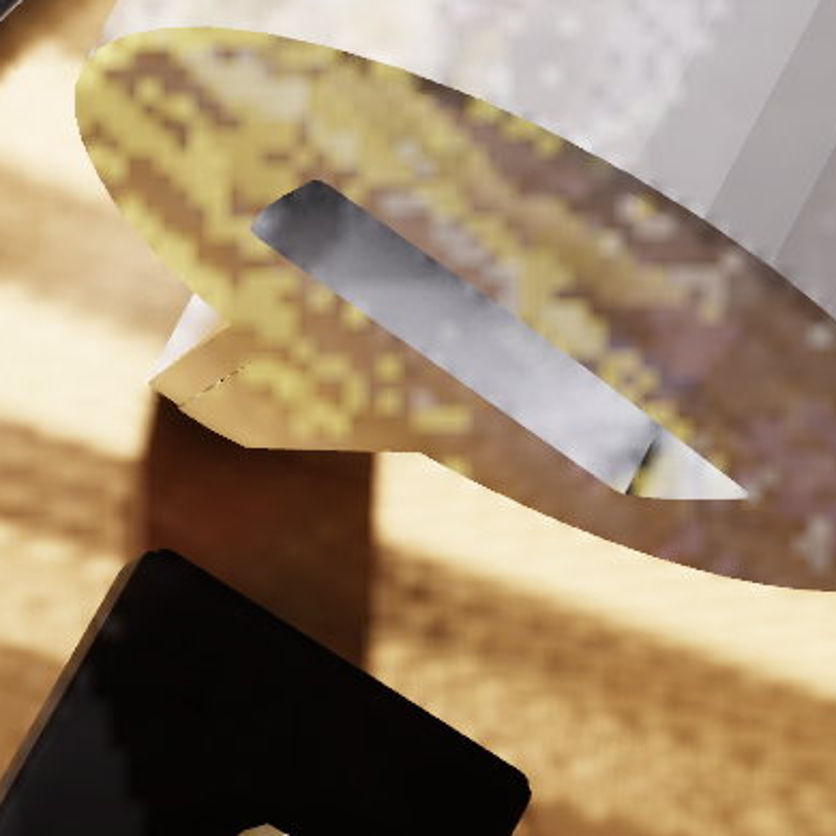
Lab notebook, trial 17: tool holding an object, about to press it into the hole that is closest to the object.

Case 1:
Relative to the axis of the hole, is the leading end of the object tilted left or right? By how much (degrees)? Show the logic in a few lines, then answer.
Leading end at (328, 667)
10 mm back along its center line: (278, 756)
If it were straight, that would be at (280, 758)
The difference has a component of 2.0 px left
At about 10.37 px/mm, that's 2.0 / 10.37 = 0.2 mm
Its back end leans asin(0.2 / 10) = 1° that way, so its leading end points right
Final answer: Right, 1 degree

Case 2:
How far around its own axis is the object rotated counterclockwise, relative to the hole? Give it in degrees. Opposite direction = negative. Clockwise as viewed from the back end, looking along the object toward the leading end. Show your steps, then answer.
Across its leading end, its midline runs from (137, 545) to (506, 779)
Matched to the hole, that would run from (143, 544) to (496, 777)
So it's rolled about 6° counterclockwise
Final answer: 6

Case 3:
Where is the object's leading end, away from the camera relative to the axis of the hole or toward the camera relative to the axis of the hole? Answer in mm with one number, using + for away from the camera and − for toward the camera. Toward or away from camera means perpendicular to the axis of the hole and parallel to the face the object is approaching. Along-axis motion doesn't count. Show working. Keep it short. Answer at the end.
Leading end at (328, 667), hole at (496, 359)
Gap along the axis ≈ 28.3 mm
Pushed straight in, it lands at (466, 408)
Its miss has a component of 57.9 px away from the camera
Scale that way ≈ 3.36 px/mm
Offset = 57.9 / 3.36 = 17.2 mm
Final answer: 17.2

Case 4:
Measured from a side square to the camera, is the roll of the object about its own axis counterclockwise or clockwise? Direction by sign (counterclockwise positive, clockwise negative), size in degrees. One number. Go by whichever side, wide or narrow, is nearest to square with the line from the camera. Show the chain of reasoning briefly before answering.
Across its leading end, its midline runs from (137, 545) to (506, 779)
Square to the camera, that would run from (131, 556) to (524, 777)
So it's rolled about 15° clockwise
Final answer: -15

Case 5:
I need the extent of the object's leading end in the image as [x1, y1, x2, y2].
[137, 540, 535, 781]
